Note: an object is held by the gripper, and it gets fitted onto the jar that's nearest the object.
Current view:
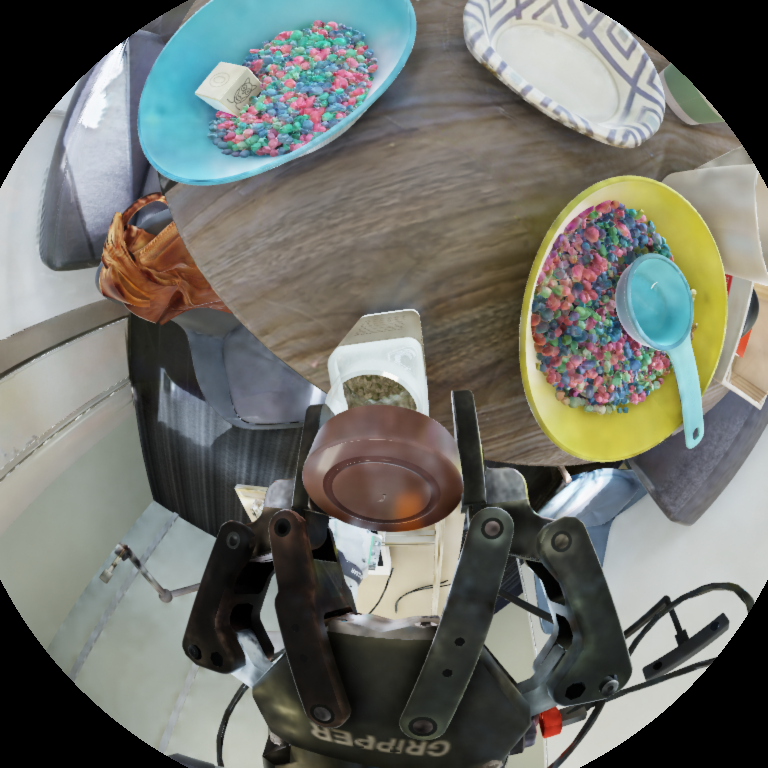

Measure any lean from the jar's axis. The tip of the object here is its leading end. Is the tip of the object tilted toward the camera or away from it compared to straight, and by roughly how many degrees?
Toward the camera, 8°

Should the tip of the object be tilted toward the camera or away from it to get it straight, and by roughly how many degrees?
Away from the camera, 8°

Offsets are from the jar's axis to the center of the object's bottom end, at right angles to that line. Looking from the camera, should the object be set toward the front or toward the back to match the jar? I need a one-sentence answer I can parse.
It should be set toward the back.

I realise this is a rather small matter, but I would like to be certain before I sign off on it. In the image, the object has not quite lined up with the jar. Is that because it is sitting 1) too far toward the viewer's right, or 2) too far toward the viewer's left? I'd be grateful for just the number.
1

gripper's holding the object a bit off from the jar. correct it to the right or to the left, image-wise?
to the left
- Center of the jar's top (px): (372, 415)
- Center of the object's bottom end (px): (385, 462)
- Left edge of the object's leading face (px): (313, 447)
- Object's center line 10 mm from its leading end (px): (381, 488)
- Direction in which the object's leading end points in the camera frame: [0.10, -0.55, 0.83]
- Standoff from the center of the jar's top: 28.1 mm
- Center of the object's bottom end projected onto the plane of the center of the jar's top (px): (392, 414)
